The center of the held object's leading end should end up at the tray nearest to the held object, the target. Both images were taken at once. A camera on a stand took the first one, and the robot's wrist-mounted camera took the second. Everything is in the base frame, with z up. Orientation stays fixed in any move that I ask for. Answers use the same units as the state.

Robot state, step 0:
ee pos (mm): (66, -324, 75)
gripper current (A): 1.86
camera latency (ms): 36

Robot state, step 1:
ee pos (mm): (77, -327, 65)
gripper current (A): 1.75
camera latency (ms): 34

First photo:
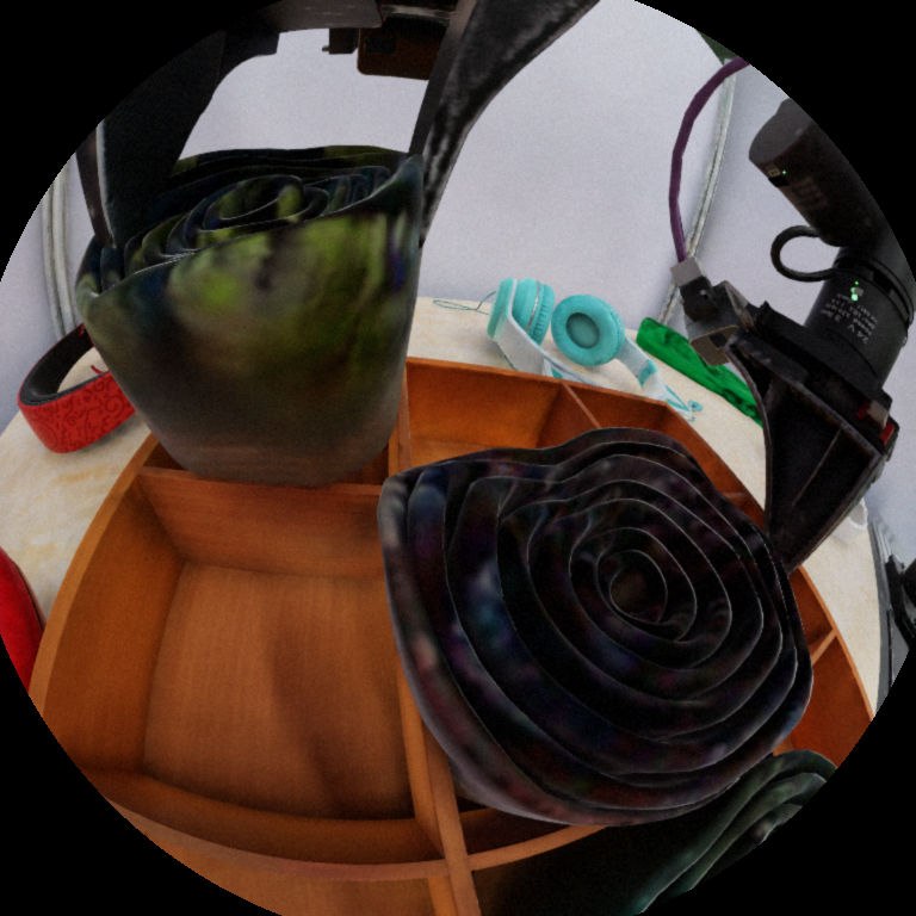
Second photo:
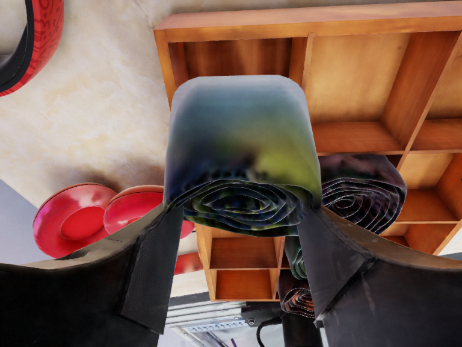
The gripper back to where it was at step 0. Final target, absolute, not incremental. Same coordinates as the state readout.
(66, -324, 75)
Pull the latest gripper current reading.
1.75 A
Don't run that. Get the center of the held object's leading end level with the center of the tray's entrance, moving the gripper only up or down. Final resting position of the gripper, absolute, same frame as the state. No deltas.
(77, -327, 51)
